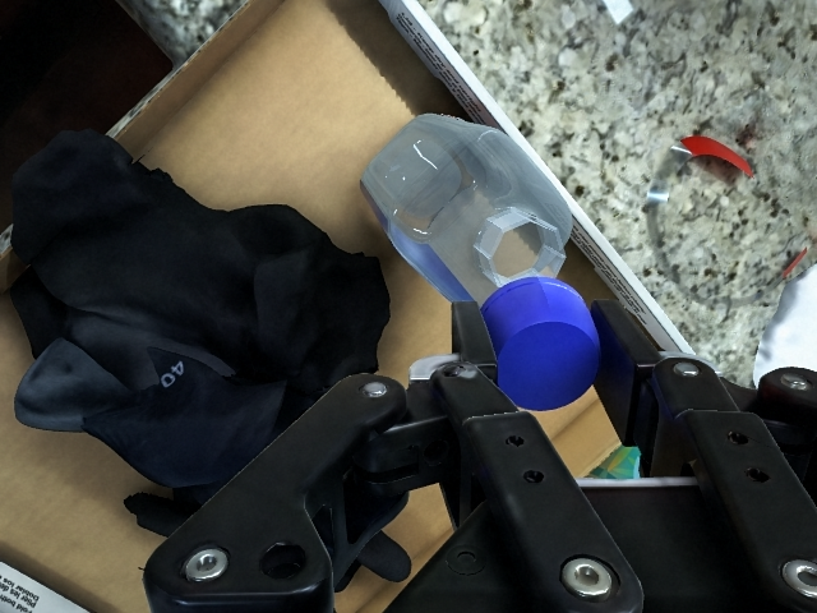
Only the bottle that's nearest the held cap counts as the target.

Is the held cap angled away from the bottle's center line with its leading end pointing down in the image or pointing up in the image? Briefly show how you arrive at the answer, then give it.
Leading end at (530, 328)
20 mm back along its center line: (546, 364)
If it were straight, that would be at (559, 356)
The difference has a component of 7.1 px down in the image
At about 3.76 px/mm, that's 7.1 / 3.76 = 1.9 mm
Its back end leans asin(1.9 / 20) = 5° that way, so its leading end points up in the image
=> Up

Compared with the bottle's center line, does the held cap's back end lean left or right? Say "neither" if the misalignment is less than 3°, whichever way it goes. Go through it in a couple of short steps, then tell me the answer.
Leading end at (530, 328)
20 mm back along its center line: (546, 364)
If it were straight, that would be at (559, 356)
The difference has a component of 12.3 px left
At about 3.88 px/mm, that's 12.3 / 3.88 = 3.2 mm
Its back end leans asin(3.2 / 20) = 9° that way, so its leading end points right
=> Left

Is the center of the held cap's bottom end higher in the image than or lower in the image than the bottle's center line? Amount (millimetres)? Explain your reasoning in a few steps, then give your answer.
Leading end at (530, 328), bottle at (527, 257)
Gap along the axis ≈ 31.0 mm
Pushed straight on, it lands at (496, 294)
Its miss has a component of 36.1 px down in the image
Scale that way ≈ 3.03 px/mm
Offset = 36.1 / 3.03 = 11.9 mm
=> Lower, 11.9 mm

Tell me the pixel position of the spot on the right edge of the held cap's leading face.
(588, 329)

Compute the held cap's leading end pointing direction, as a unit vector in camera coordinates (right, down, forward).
[-0.01, -0.41, 0.91]
